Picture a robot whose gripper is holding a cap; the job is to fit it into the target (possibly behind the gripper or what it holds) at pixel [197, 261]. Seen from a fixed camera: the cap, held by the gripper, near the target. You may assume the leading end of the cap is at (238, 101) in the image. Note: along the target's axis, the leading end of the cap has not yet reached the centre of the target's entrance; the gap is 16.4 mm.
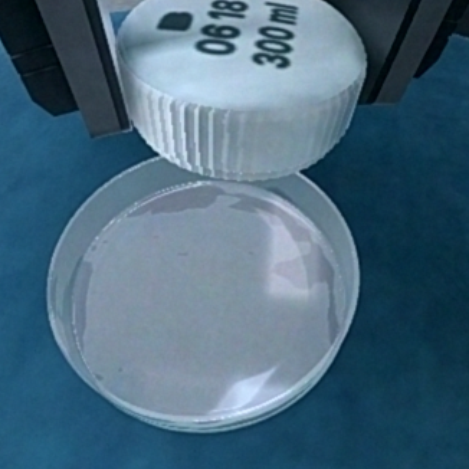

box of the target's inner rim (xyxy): [51, 151, 354, 416]
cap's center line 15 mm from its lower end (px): (240, 38)
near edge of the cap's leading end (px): (253, 182)
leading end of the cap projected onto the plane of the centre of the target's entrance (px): (243, 159)
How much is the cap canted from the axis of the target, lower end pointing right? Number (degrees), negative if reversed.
-5
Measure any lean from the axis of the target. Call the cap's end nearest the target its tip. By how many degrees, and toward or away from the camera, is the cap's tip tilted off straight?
6 degrees, away from the camera.
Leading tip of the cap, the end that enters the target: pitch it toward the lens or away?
Toward the lens
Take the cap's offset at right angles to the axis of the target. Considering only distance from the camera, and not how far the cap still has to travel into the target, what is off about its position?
It is too far from the camera
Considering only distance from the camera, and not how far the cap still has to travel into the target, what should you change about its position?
Move it closer to the camera
